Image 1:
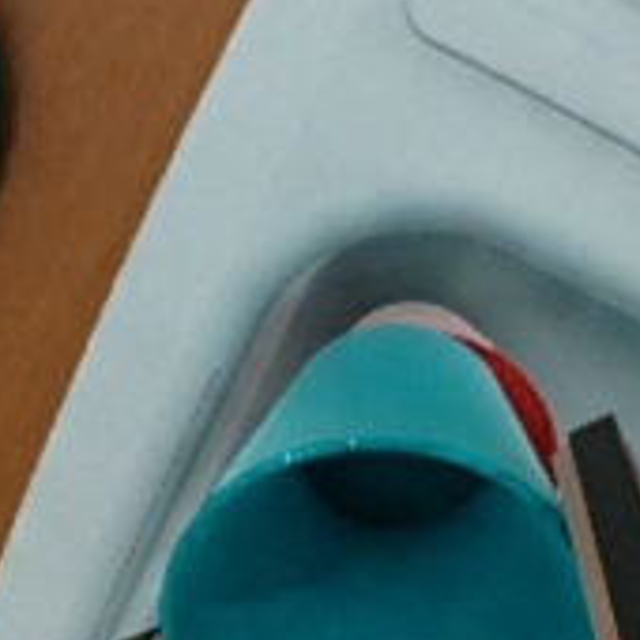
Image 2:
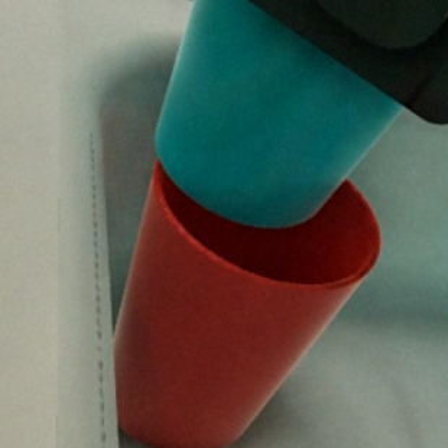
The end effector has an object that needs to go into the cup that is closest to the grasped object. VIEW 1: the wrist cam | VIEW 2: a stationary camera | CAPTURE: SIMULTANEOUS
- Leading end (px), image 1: (396, 429)
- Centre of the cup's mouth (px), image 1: (416, 472)
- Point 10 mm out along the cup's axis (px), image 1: (417, 496)
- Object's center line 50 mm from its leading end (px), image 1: (381, 625)
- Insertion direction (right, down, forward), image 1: [0.02, -0.17, 0.98]
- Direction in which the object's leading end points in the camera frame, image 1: [0.05, -0.26, 0.96]
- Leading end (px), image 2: (244, 161)
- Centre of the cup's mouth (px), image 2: (274, 201)
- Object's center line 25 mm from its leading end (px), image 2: (303, 51)
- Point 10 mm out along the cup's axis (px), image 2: (295, 158)
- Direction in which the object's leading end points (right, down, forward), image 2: [-0.50, 0.68, 0.53]
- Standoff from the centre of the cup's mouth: 3.5 mm
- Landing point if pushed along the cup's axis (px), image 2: (237, 176)
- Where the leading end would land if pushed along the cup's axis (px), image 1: (396, 422)

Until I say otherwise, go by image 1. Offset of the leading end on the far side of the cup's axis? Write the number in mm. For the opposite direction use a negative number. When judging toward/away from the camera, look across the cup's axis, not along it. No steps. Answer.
-7.5

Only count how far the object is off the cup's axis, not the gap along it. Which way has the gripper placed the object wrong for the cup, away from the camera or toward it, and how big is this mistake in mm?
Toward the camera, 7.5 mm.

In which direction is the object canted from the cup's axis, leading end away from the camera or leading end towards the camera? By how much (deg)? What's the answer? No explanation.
Towards, 5.1°

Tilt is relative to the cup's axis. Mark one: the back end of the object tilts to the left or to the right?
left

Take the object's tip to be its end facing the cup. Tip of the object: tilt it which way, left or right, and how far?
1.6° to the left

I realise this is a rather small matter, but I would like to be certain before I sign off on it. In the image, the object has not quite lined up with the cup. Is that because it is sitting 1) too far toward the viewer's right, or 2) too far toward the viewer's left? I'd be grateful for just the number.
2

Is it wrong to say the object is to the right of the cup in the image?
Yes
